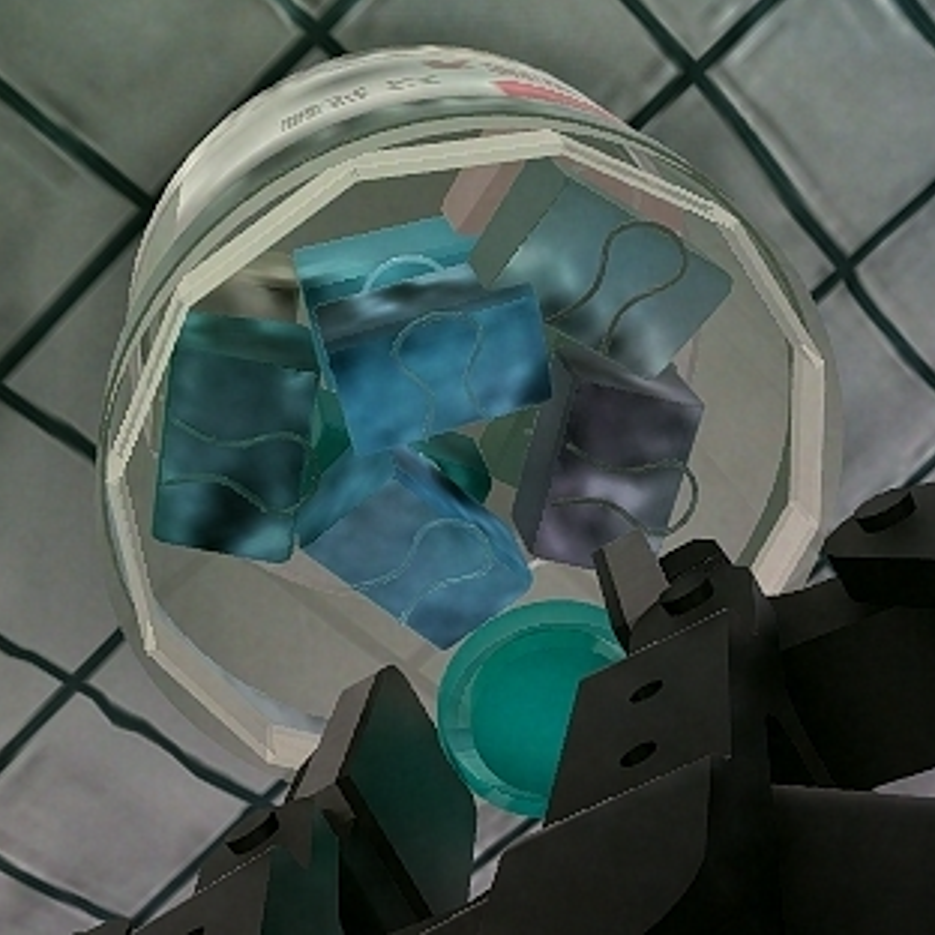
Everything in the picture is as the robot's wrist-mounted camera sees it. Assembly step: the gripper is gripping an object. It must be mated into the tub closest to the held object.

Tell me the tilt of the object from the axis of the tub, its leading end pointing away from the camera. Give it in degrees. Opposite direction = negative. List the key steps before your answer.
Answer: If it were straight, the object would be seen about 40° from end-on
It's seen about 33° from end-on
Its rear end leans 40 - 33 = 7° toward the camera, so its leading end points away from the camera
Answer: +7
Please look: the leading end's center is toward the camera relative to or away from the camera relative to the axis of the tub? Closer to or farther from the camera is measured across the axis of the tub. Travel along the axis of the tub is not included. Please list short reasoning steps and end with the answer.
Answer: Leading end at (551, 698), tub at (491, 505)
Gap along the axis ≈ 14.0 mm
Pushed straight in, it lands at (525, 636)
Its miss has a component of 133.5 px away from the camera
Scale that way ≈ 6.2 px/mm
Offset = 133.5 / 6.2 = 21.5 mm
Answer: Away
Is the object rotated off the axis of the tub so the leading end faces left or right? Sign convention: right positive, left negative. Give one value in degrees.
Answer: +5
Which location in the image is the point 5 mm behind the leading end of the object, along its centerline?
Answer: (556, 720)
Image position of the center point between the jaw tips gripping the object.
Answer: (534, 693)
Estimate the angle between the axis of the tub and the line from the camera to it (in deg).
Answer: 31°
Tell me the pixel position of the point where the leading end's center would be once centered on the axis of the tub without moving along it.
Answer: (516, 560)
